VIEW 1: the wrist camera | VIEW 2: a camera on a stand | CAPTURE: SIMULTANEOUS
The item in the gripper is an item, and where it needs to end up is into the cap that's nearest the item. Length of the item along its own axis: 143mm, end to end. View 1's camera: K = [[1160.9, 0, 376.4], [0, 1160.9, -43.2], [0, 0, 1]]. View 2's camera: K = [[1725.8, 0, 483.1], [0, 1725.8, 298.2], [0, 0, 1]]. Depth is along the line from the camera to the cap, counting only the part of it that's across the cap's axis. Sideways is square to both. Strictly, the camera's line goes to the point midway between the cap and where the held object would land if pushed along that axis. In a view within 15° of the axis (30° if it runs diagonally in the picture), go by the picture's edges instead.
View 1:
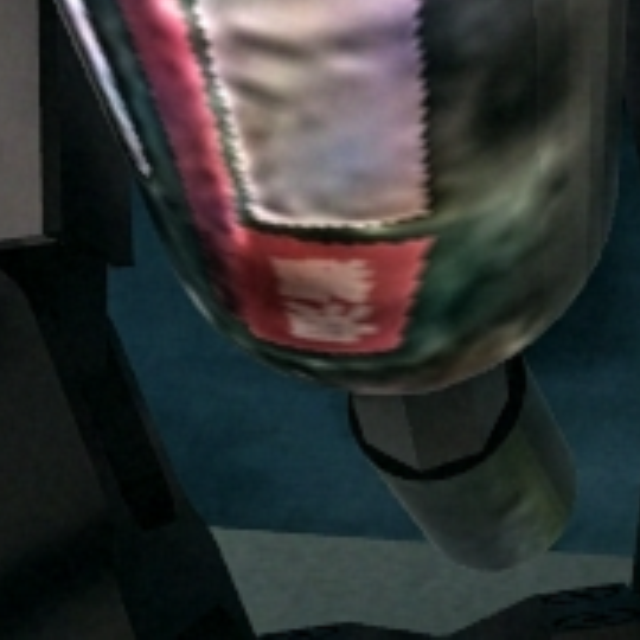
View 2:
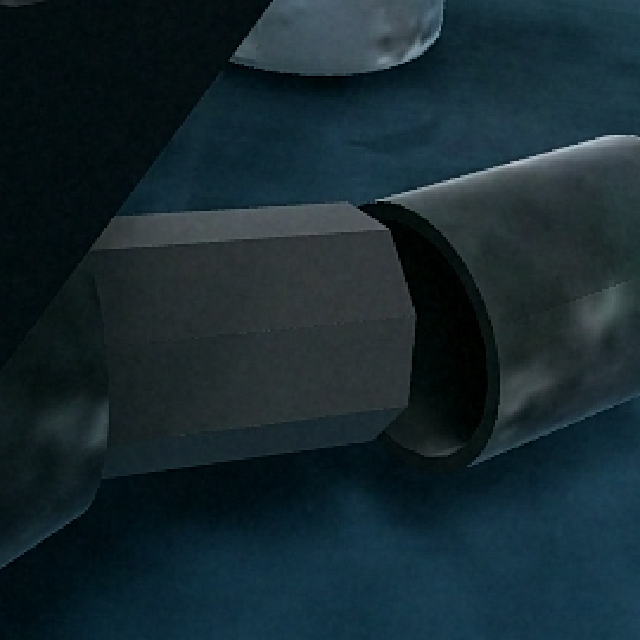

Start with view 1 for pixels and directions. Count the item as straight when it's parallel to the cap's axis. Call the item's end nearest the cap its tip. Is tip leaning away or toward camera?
away
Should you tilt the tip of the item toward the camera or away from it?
toward
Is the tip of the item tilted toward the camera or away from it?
away
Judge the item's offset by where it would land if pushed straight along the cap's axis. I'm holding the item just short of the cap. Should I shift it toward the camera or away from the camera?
I should shift it away from the camera.
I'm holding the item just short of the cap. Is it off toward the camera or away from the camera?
It's off toward the camera.
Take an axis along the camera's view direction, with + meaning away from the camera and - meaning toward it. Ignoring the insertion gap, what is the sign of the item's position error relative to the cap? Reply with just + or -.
-
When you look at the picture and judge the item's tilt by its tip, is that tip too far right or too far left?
The tip is too far left.
